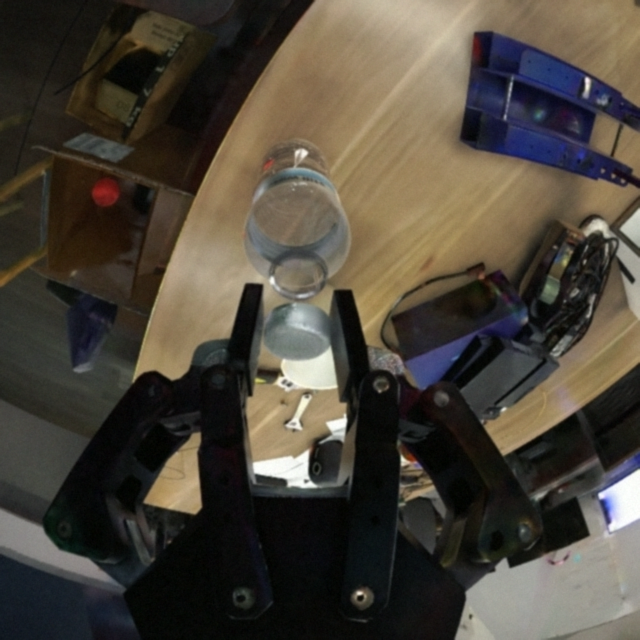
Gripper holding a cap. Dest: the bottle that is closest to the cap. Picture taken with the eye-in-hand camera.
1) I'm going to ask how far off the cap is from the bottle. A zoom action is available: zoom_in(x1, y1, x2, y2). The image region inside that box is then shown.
zoom_in(230, 230, 380, 380)
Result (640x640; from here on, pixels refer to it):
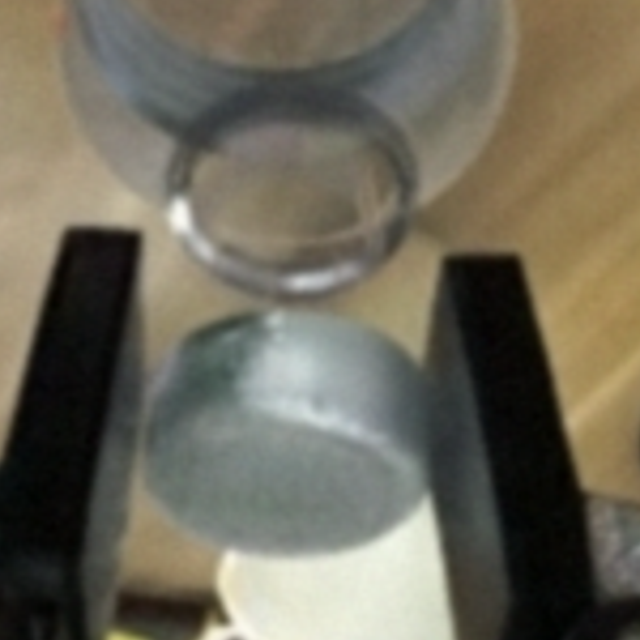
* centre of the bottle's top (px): [288, 244]
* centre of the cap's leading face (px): [288, 395]
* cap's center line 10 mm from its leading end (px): [288, 488]
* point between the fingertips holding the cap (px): [291, 309]
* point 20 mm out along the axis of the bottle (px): [291, 370]
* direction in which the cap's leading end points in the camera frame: [-0.04, -0.83, 0.56]
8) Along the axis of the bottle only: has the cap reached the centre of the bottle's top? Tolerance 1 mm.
no
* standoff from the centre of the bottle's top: 0.0277 m
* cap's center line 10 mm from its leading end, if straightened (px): [290, 475]
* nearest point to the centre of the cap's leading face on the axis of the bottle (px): [292, 426]
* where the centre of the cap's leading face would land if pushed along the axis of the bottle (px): [284, 214]
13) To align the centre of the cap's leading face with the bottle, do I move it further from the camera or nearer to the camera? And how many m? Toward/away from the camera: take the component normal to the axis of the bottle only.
0.0041 m further
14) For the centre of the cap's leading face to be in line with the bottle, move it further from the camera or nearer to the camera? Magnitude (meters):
0.0041 m further
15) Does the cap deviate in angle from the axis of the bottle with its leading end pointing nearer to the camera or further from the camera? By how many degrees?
11° nearer
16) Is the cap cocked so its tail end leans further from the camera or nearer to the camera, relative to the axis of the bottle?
further
